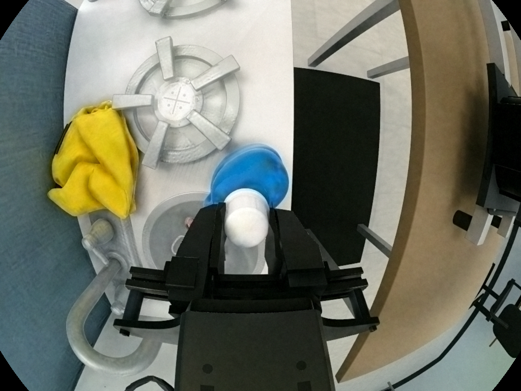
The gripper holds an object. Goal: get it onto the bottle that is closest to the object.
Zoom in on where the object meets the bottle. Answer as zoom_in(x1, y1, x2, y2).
zoom_in(200, 150, 300, 250)
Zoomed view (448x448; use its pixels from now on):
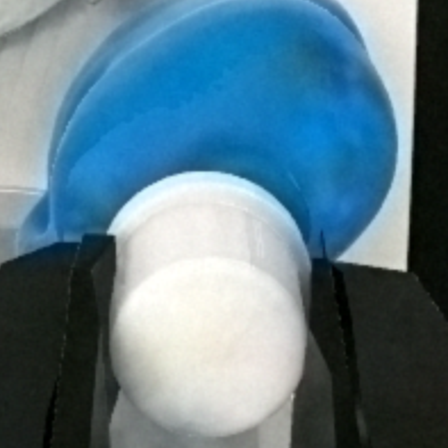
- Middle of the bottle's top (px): (249, 229)
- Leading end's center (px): (203, 271)
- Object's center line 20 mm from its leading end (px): (208, 340)
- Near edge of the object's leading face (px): (181, 171)
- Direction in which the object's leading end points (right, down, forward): [-0.09, -0.28, 0.95]
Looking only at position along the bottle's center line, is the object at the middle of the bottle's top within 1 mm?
Yes
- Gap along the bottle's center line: 0.9 mm
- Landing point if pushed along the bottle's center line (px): (202, 268)
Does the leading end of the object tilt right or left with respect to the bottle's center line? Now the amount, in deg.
Right, 1.3°
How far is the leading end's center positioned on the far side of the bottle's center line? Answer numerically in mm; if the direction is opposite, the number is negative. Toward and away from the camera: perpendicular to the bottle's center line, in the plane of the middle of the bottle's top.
3.7
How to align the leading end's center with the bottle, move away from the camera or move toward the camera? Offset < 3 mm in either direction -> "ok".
Toward
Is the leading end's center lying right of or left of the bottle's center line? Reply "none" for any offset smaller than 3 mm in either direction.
Left
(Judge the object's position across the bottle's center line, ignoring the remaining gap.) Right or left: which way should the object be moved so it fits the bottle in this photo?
right
